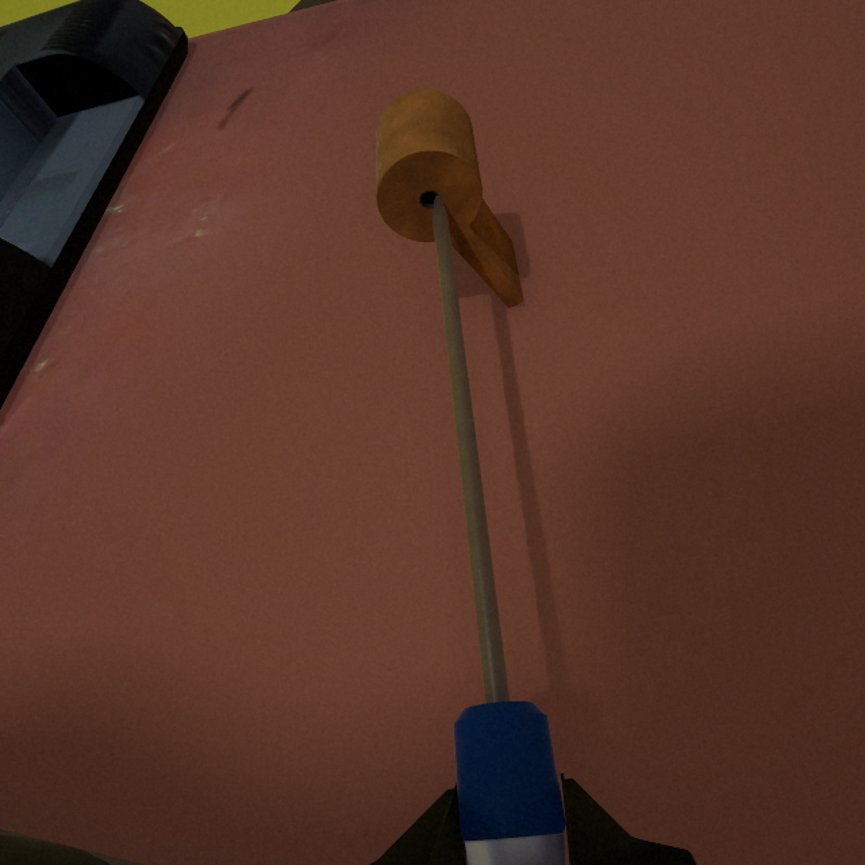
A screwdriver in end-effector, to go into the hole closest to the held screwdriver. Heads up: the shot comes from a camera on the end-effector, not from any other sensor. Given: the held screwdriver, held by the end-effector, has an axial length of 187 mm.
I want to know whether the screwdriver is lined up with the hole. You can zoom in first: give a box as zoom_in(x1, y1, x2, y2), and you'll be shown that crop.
zoom_in(380, 130, 520, 270)
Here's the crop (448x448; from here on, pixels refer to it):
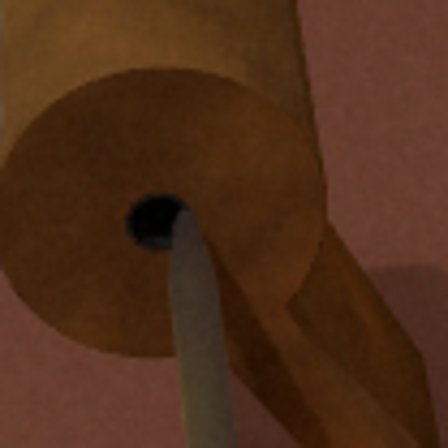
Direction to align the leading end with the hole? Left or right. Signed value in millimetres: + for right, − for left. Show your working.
Leading end at (184, 217), hole at (158, 222)
Gap along the axis ≈ 0.2 mm
Pushed straight in, it lands at (184, 216)
Its miss has a component of 25.8 px right
Scale that way ≈ 11.68 px/mm
Offset = 25.8 / 11.68 = 2.2 mm
=> -2.2
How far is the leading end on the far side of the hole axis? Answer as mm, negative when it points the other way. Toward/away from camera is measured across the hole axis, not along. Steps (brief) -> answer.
Leading end at (184, 217), hole at (158, 222)
Gap along the axis ≈ 0.2 mm
Pushed straight in, it lands at (184, 216)
Its miss has a component of 3.3 px closer to the camera
Scale that way ≈ 10.17 px/mm
Offset = 3.3 / 10.17 = 0.3 mm
=> -0.3
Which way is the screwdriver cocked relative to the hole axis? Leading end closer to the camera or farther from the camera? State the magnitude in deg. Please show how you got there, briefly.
If it were straight, the screwdriver would be seen about 35° from end-on
It's seen about 38° from end-on
Its tail end leans 38 - 35 = 3° farther from the camera, so its leading end points closer to the camera
=> 3° closer
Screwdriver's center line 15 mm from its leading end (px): (198, 337)
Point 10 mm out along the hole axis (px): (165, 296)
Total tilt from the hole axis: 3°
